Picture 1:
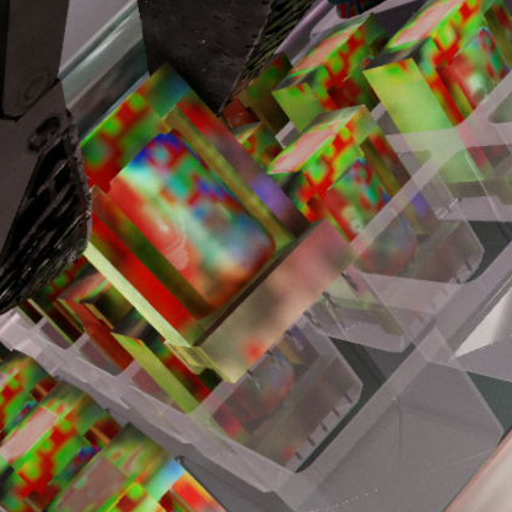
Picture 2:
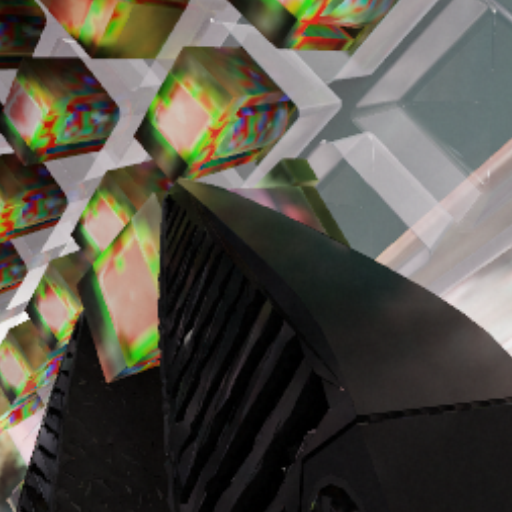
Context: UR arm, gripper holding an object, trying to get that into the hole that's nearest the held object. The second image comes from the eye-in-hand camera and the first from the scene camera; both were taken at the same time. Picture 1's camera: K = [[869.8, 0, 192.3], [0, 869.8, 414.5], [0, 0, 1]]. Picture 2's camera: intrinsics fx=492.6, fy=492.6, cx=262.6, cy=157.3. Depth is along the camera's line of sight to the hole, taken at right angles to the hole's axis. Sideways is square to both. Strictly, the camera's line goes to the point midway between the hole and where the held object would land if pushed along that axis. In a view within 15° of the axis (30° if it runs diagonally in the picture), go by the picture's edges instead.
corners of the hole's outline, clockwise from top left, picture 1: (323, 295), (443, 316), (298, 477), (202, 425)
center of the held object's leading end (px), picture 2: (310, 254)
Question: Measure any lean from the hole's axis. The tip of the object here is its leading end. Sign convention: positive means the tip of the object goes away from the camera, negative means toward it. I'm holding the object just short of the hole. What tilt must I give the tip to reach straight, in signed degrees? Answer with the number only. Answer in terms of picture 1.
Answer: 14
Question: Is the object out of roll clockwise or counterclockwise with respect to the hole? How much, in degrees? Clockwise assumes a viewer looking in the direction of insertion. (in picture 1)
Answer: clockwise, 4 degrees
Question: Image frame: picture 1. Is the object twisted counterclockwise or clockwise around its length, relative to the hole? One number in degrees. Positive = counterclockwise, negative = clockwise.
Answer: -4
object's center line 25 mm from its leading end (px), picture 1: (197, 244)
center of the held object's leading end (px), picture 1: (284, 337)
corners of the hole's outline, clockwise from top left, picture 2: (324, 135), (437, 258), (330, 339), (240, 228)
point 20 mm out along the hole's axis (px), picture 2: (290, 268)
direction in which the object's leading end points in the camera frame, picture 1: [0.69, 0.69, 0.22]
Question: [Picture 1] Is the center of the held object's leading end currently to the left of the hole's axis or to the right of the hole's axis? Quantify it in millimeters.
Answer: right, 0.5 mm
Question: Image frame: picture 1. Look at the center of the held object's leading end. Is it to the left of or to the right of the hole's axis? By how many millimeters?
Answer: right, 0.5 mm
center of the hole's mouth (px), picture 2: (327, 241)
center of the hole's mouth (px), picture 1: (312, 375)
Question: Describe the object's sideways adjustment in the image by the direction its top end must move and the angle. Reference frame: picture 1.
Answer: Right, 4°
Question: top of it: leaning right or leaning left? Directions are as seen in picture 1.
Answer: left
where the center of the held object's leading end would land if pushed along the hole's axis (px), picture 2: (328, 240)
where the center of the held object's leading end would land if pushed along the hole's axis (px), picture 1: (314, 374)
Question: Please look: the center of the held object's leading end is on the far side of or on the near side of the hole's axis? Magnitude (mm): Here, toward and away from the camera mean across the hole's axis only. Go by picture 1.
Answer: 0.0 mm
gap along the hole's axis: 10.6 mm
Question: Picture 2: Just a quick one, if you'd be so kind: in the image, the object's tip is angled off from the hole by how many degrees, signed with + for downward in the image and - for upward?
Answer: +14°
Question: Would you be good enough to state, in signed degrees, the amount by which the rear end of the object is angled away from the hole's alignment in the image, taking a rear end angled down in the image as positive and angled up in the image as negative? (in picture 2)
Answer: -14°
